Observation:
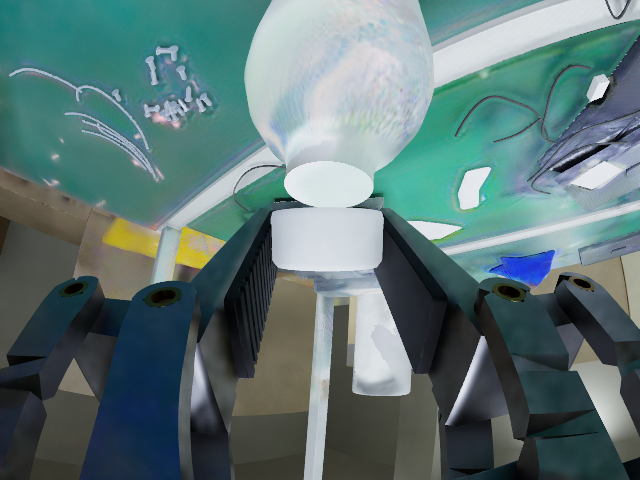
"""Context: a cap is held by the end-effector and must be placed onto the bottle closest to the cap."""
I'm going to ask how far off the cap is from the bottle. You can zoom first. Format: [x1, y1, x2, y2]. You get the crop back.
[250, 150, 410, 310]
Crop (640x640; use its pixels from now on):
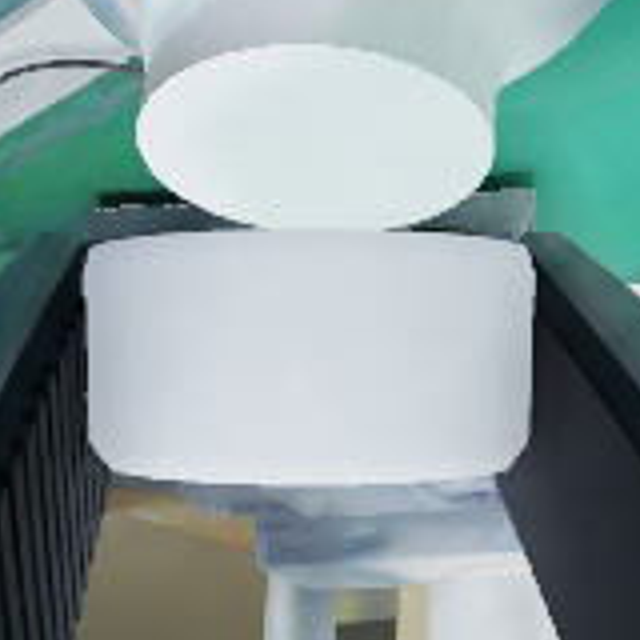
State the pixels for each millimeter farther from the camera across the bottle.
6.2
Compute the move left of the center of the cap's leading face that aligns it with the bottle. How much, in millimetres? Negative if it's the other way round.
0
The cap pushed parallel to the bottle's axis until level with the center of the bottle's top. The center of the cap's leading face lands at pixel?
[314, 149]
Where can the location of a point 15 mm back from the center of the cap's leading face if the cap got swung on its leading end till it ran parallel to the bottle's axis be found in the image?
[297, 430]
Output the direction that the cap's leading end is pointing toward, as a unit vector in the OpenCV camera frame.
[0.00, -1.00, 0.00]
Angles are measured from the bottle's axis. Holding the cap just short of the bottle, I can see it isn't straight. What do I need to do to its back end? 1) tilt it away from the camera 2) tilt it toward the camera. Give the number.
2
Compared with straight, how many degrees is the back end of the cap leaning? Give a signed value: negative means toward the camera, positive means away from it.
+22°
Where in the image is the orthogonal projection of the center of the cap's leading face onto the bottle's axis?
[308, 253]
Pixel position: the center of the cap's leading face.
[308, 252]
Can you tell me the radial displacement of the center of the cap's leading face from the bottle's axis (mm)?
0 mm
